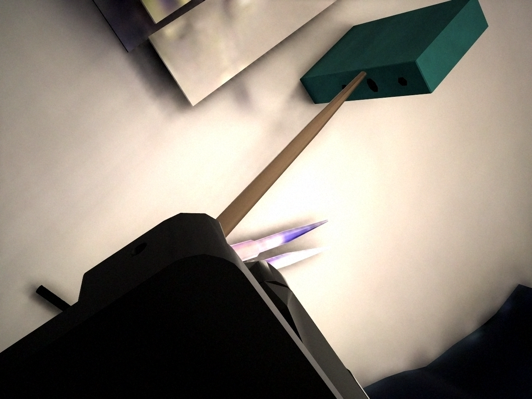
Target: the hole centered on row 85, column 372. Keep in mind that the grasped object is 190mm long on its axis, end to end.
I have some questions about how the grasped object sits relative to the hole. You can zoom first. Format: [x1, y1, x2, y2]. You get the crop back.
[290, 20, 390, 120]
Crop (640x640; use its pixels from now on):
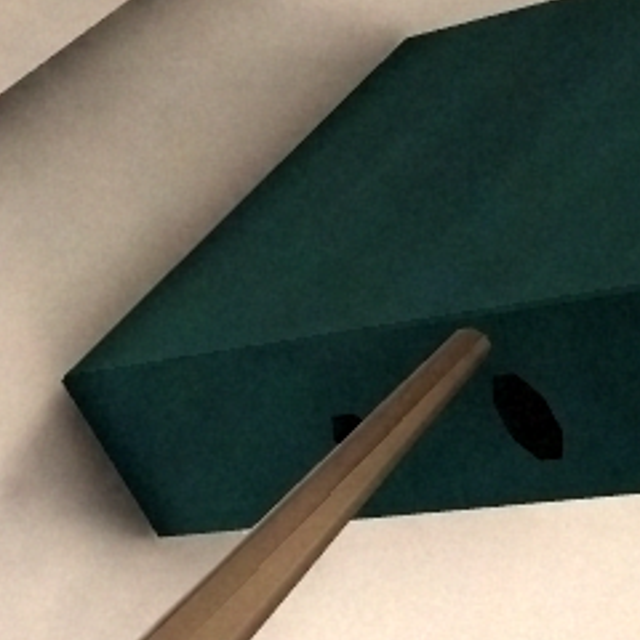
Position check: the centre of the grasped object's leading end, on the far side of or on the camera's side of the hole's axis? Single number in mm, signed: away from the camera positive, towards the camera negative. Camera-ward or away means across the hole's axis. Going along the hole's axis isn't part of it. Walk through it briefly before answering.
Leading end at [472, 343], hole at [527, 417]
Gap along the axis ≈ 3.5 mm
Pushed straight in, it lands at [503, 310]
Its miss has a component of 62.0 px towards the camera
Scale that way ≈ 9.87 px/mm
Offset = 62.0 / 9.87 = 6.3 mm
=> -6.3
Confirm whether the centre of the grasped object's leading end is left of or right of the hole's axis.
left
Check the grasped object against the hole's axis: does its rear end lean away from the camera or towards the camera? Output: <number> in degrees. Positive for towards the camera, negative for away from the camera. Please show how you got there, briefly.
Leading end at [472, 343]
20 mm back along its center line: [290, 539]
If it were straight, that would be at [286, 540]
The difference has a component of 3.5 px towards the camera
At about 9.12 px/mm, that's 3.5 / 9.12 = 0.4 mm
Its rear end leans asin(0.4 / 20) = 1° that way, so its leading end points away from the camera
=> 1
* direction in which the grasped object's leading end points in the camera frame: [0.62, -0.69, 0.37]
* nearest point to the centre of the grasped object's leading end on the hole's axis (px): [497, 449]
